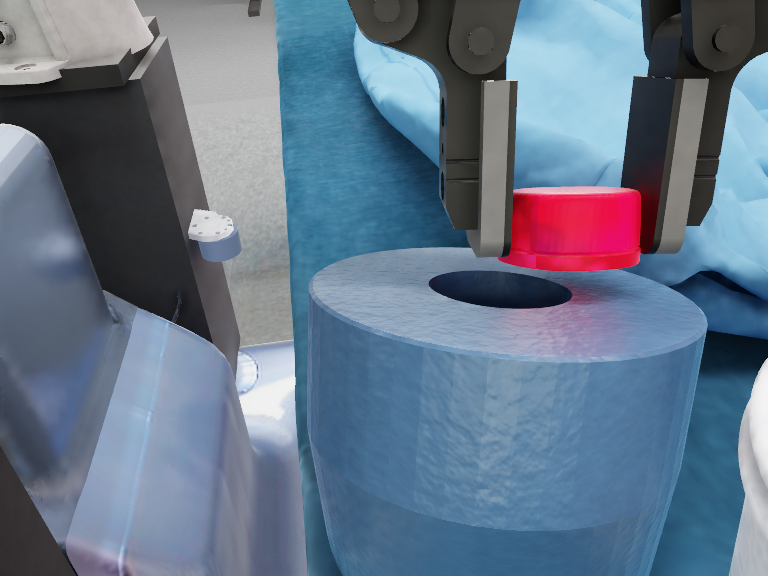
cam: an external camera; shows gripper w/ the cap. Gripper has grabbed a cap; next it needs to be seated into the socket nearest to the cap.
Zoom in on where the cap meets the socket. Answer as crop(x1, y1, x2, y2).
crop(328, 20, 768, 460)
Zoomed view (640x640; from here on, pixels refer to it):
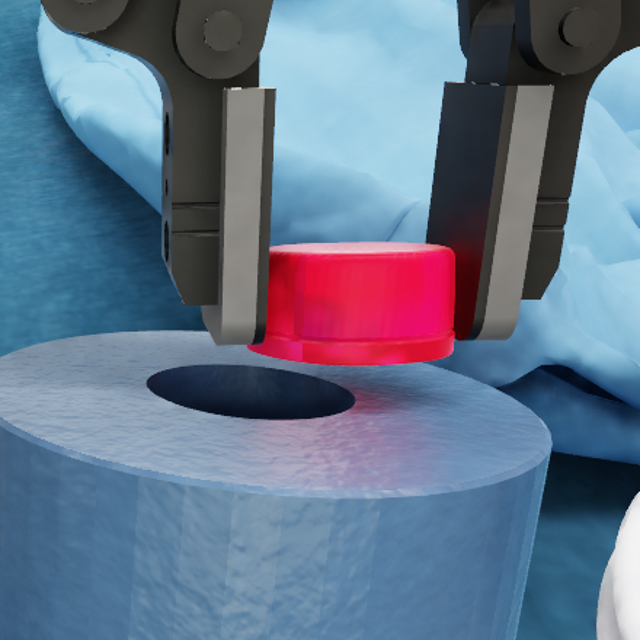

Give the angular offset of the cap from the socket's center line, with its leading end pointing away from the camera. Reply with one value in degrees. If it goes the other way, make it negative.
-3

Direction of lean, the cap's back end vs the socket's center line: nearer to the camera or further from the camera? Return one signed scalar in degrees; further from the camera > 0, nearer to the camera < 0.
3

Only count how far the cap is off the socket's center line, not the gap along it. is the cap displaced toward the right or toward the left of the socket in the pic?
toward the right

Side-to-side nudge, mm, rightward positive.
-14.5 mm

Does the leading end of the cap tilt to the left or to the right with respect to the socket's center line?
Right

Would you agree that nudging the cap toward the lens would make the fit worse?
No

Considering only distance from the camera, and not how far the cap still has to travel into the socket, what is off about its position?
It is too far from the camera

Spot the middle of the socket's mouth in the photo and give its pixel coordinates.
(249, 389)

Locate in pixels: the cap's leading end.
(347, 349)

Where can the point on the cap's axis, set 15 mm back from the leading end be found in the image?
(351, 254)

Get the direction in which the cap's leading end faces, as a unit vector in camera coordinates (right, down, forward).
[0.01, 0.98, 0.20]

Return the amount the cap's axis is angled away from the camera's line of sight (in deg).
81 degrees

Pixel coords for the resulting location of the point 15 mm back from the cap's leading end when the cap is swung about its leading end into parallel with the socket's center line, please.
(358, 255)

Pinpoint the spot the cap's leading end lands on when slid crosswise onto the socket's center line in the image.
(253, 347)

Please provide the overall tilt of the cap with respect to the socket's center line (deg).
5 degrees
